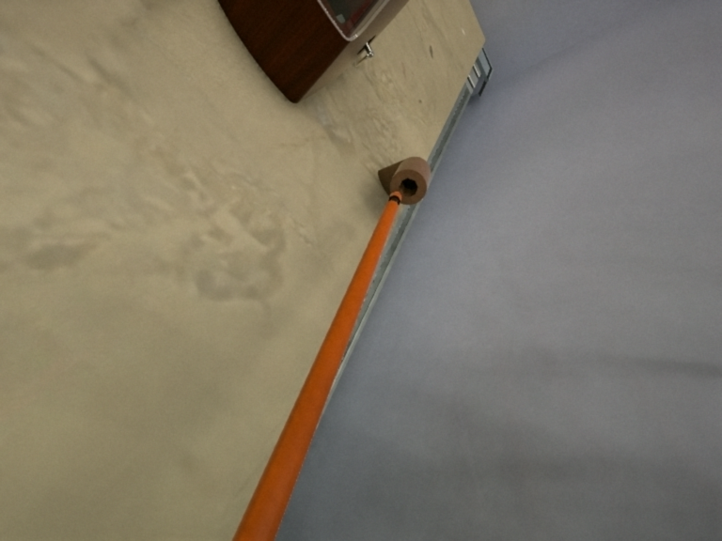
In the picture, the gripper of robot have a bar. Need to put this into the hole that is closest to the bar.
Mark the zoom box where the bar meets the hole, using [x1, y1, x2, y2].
[360, 140, 460, 240]
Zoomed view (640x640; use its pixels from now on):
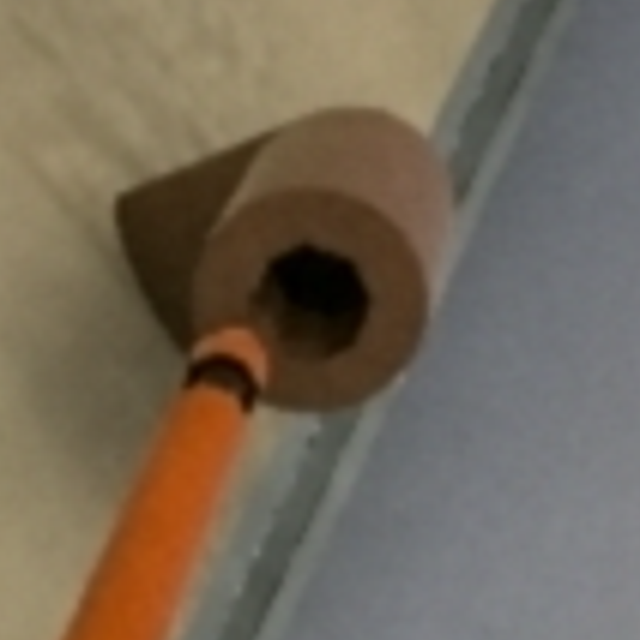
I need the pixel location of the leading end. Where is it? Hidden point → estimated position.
(240, 343)
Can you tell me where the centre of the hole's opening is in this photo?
(308, 304)
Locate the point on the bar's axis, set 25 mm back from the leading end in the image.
(205, 427)
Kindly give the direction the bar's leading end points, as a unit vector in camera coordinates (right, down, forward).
[0.25, -0.57, 0.78]
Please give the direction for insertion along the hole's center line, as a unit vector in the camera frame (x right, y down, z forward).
[0.26, -0.55, 0.79]
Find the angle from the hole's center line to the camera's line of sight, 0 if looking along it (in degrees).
20.7
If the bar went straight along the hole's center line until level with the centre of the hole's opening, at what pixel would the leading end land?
(254, 312)
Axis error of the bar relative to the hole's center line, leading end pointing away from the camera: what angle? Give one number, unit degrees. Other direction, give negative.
-0.9
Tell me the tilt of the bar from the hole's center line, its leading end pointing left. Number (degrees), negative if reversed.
+1.2
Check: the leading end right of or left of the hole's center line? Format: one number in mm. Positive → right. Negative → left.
-5.7
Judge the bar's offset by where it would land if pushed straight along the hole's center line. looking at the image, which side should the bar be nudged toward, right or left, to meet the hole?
right
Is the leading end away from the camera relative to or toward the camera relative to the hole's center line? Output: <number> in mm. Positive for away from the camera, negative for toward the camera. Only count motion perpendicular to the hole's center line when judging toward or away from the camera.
+3.7
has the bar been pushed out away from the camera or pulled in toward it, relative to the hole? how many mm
pushed out away from the camera, 3.7 mm
